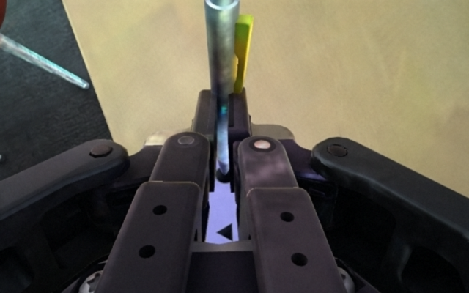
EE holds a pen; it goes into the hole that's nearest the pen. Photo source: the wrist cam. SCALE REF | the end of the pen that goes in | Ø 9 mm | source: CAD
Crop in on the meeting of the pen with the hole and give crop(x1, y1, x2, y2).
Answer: crop(190, 110, 290, 210)
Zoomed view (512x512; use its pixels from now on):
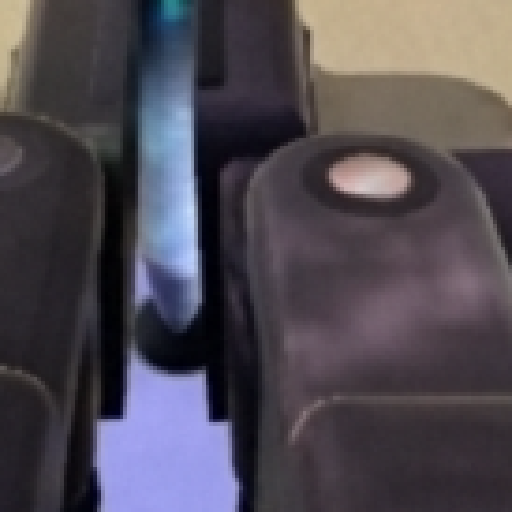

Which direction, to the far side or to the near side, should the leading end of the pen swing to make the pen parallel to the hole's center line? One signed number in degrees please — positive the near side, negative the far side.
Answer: +8

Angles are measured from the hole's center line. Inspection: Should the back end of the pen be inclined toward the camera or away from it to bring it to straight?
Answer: The back end should be inclined 8° away from the camera.

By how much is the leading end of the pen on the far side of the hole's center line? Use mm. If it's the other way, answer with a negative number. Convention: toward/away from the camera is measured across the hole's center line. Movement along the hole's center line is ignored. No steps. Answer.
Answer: -1

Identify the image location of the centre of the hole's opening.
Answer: (180, 331)

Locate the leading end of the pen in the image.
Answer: (178, 330)

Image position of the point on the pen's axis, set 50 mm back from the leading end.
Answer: (176, 142)

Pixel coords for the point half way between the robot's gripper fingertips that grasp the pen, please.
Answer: (172, 0)

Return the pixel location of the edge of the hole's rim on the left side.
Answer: (132, 330)

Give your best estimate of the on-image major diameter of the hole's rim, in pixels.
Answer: 96 px

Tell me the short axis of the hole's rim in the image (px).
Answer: 82 px

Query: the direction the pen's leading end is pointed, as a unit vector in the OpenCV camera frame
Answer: [-0.02, 0.42, 0.91]

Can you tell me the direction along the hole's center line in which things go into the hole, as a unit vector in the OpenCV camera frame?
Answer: [-0.03, 0.54, 0.84]

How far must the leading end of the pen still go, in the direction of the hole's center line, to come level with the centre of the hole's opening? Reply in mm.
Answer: 1 mm

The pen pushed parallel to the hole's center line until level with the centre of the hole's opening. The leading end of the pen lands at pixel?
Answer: (178, 335)

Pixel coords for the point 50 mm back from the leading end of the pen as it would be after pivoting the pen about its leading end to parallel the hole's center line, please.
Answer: (183, 76)
